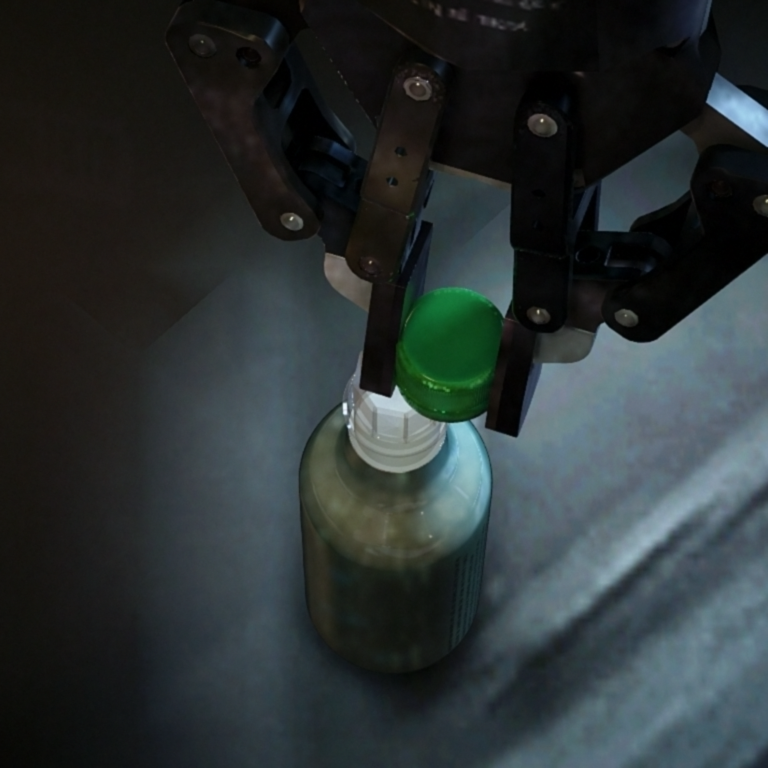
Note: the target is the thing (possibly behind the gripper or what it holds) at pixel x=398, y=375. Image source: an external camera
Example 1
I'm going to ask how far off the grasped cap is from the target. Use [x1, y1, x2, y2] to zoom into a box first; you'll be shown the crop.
[230, 160, 600, 530]
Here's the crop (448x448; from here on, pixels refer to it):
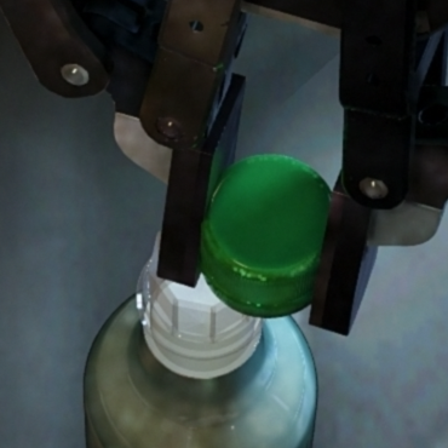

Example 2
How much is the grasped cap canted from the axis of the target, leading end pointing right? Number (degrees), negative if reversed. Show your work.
Leading end at (267, 255)
10 mm back along its center line: (268, 235)
If it were straight, that would be at (268, 234)
The difference has a component of 0.3 px left
At about 5.5 px/mm, that's 0.3 / 5.5 = 0.1 mm
Its top leans asin(0.1 / 10) = 1° that way, so its leading end points right
=> 1

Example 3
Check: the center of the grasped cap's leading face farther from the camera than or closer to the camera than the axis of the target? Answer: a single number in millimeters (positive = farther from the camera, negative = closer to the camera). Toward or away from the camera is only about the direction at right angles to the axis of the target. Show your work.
Leading end at (267, 255), target at (203, 261)
Gap along the axis ≈ 6.9 mm
Pushed straight on, it lands at (266, 269)
Its miss has a component of 5.3 px closer to the camera
Scale that way ≈ 4.98 px/mm
Offset = 5.3 / 4.98 = 1.1 mm
=> -1.1

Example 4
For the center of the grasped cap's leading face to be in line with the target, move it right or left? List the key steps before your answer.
Leading end at (267, 255), target at (203, 261)
Gap along the axis ≈ 6.9 mm
Pushed straight on, it lands at (266, 269)
Its miss has a component of 62.8 px right
Scale that way ≈ 5.37 px/mm
Offset = 62.8 / 5.37 = 11.7 mm
=> Left
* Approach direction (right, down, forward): [-0.01, 0.37, 0.93]
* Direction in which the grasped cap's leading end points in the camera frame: [0.00, 0.37, 0.93]
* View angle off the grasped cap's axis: 22°
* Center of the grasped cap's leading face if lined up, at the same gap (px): (204, 247)
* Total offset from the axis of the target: 11.7 mm
